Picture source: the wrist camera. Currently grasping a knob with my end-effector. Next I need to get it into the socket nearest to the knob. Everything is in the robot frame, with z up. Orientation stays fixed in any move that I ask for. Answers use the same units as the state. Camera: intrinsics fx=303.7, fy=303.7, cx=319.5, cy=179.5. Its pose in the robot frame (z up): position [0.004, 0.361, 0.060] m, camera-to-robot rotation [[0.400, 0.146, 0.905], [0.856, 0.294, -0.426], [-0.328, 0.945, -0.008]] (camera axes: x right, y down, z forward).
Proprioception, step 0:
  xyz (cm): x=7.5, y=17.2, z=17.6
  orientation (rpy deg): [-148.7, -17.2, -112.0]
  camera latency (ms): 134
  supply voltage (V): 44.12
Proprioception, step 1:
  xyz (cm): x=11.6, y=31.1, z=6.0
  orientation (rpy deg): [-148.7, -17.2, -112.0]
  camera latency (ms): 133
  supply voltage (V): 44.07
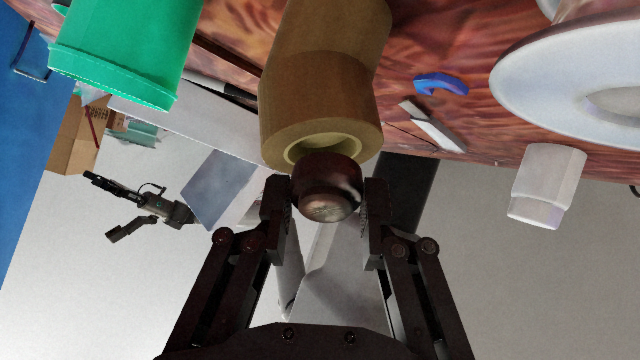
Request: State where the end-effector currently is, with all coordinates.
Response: x=11.6, y=31.1, z=6.0
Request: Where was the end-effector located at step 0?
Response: x=7.5, y=17.2, z=17.6
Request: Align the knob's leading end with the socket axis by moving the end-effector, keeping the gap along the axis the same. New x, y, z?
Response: x=12.0, y=30.9, z=6.2
